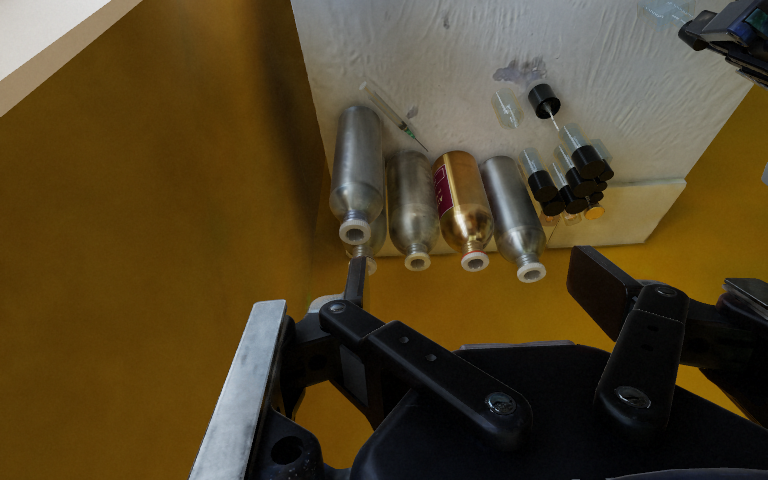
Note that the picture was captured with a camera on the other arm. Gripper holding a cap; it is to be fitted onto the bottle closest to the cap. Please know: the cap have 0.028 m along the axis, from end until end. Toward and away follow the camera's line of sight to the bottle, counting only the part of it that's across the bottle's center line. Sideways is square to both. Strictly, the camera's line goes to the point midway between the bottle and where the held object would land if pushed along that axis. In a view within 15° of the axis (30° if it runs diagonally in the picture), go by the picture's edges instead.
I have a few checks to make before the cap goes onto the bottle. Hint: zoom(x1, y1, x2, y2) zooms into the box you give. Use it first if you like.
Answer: zoom(660, 0, 760, 100)
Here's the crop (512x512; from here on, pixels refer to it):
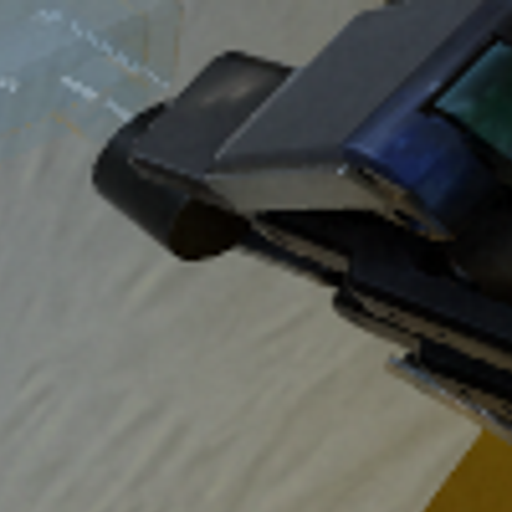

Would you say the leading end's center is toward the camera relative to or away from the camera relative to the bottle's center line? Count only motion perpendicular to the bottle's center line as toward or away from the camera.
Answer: Toward

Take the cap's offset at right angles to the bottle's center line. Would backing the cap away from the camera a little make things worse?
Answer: No

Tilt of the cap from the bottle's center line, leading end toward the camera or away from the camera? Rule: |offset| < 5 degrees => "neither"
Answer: neither
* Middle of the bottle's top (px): (115, 110)
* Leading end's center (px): (148, 151)
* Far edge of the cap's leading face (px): (177, 171)
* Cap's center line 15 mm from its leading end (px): (190, 183)
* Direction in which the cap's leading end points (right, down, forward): [-0.04, -0.78, 0.63]
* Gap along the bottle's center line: 19 mm
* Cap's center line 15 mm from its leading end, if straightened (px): (190, 180)
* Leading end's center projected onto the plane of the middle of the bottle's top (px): (95, 114)
